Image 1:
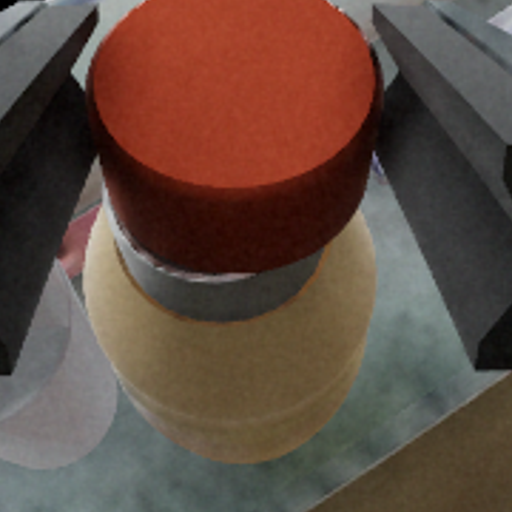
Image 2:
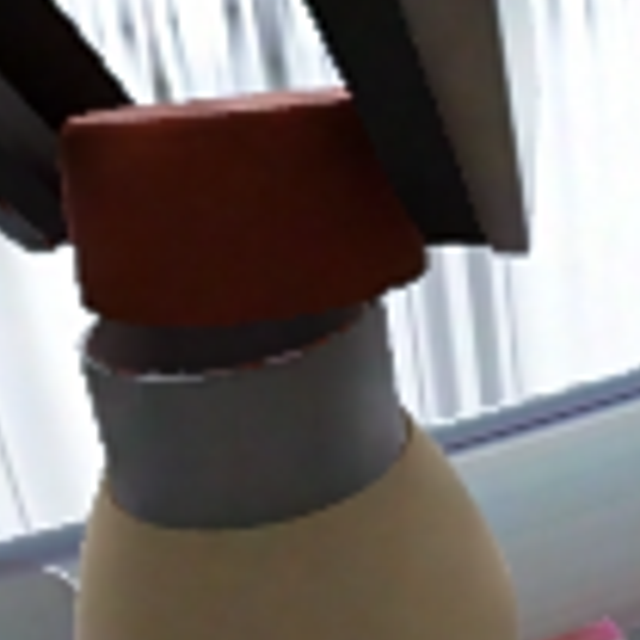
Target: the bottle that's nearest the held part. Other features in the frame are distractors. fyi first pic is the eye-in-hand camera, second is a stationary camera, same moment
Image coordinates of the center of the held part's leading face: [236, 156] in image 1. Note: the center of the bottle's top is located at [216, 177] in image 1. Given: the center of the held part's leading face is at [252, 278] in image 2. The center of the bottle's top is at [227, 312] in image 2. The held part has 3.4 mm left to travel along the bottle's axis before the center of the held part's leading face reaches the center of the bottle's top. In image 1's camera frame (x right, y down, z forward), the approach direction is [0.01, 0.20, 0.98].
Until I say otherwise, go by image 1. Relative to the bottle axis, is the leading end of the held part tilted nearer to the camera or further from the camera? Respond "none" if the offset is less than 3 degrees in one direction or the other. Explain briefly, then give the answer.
If it were straight, the held part would be seen about 27° from end-on
It's seen about 35° from end-on
Its top leans 35 - 27 = 8° further from the camera, so its leading end points nearer to the camera
Answer: Nearer
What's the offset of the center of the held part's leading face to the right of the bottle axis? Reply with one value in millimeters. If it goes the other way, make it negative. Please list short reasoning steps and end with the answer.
Leading end at [236, 156], bottle at [216, 177]
Gap along the axis ≈ 3.4 mm
Pushed straight on, it lands at [236, 166]
Its miss has a component of 20.8 px to the right
Scale that way ≈ 6.54 px/mm
Offset = 20.8 / 6.54 = 3.2 mm
Answer: 3.2
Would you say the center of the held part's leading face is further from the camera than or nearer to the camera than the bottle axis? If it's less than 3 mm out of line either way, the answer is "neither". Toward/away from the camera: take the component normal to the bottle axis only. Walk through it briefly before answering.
Image 1: leading end at [236, 156], bottle at [216, 177]
Image 2: leading end at [252, 278], bottle at [227, 312]
Let g be the gap along the axis, d the offset away from image 1's camera, and s the offset to the right in image 1
s ≈ 3.2 mm
In image 1 it looks 2.8 mm out along the axis: 0.43 g + 0.9 d - 0.02 s = 2.8
In image 2 it looks 3.2 mm out along the axis: 0.94 g + 0.33 d - 0.13 s = 3.2
Solving: g = 3.3 mm, d = 1.6 mm
Answer: neither
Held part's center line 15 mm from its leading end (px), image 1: [234, 94]
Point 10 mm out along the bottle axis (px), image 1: [213, 147]
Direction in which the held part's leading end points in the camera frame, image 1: [0.00, 0.33, 0.94]
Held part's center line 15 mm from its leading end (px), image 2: [239, 146]
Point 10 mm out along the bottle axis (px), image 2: [212, 229]
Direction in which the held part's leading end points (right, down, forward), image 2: [0.07, 0.97, 0.24]
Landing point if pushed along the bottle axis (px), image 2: [257, 305]
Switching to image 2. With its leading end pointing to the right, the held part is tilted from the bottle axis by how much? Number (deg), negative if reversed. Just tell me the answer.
-4
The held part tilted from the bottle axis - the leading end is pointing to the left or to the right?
Left
